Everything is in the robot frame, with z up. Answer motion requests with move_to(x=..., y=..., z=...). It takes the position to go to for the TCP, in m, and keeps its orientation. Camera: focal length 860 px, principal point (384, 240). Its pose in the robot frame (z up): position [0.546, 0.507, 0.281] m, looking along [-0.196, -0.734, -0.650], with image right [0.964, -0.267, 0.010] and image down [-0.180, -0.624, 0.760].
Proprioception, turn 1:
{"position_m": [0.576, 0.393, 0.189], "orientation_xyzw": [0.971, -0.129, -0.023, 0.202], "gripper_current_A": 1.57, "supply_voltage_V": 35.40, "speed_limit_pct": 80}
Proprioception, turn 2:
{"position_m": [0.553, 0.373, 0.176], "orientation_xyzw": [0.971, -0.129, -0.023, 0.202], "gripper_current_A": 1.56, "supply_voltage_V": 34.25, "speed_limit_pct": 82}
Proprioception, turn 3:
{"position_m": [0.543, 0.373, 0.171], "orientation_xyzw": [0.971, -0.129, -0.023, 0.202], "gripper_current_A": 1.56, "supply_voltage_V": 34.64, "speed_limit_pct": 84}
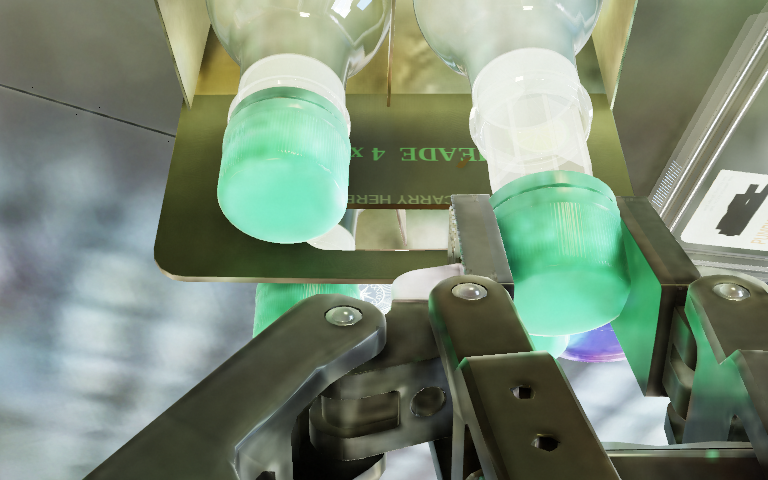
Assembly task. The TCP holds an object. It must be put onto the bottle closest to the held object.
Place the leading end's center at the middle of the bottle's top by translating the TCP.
move_to(x=0.543, y=0.373, z=0.164)
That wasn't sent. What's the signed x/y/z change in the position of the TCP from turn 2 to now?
[-0.010, 0.000, -0.005]
